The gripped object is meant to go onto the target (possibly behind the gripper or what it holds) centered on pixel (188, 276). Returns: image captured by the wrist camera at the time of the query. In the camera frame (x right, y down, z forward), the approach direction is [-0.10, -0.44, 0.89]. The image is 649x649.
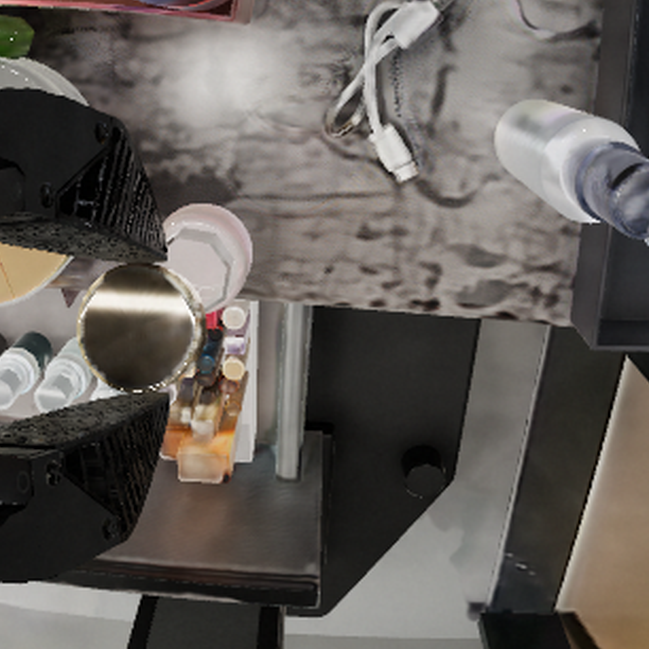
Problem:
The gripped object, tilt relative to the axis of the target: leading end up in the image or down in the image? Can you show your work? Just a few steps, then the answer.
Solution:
Leading end at (147, 327)
10 mm back along its center line: (137, 328)
If it were straight, that would be at (138, 342)
The difference has a component of 13.1 px up in the image
At about 3.64 px/mm, that's 13.1 / 3.64 = 3.6 mm
Its rear end leans asin(3.6 / 10) = 21° that way, so its leading end points down in the image
Answer: down
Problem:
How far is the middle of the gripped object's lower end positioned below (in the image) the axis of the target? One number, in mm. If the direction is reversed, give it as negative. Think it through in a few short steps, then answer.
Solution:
Leading end at (147, 327), target at (188, 276)
Gap along the axis ≈ 40.4 mm
Pushed straight on, it lands at (176, 280)
Its miss has a component of 3.8 px down in the image
Scale that way ≈ 2.99 px/mm
Offset = 3.8 / 2.99 = 1.3 mm
Answer: +1.3
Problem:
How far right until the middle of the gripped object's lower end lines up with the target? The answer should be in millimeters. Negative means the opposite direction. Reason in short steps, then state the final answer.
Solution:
Leading end at (147, 327), target at (188, 276)
Gap along the axis ≈ 40.4 mm
Pushed straight on, it lands at (176, 280)
Its miss has a component of 12.4 px left
Scale that way ≈ 3.02 px/mm
Offset = 12.4 / 3.02 = 4.1 mm
Answer: +4.1
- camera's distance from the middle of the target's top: 24.0 cm
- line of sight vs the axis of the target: 21°
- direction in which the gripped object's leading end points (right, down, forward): [-0.12, -0.09, 0.99]
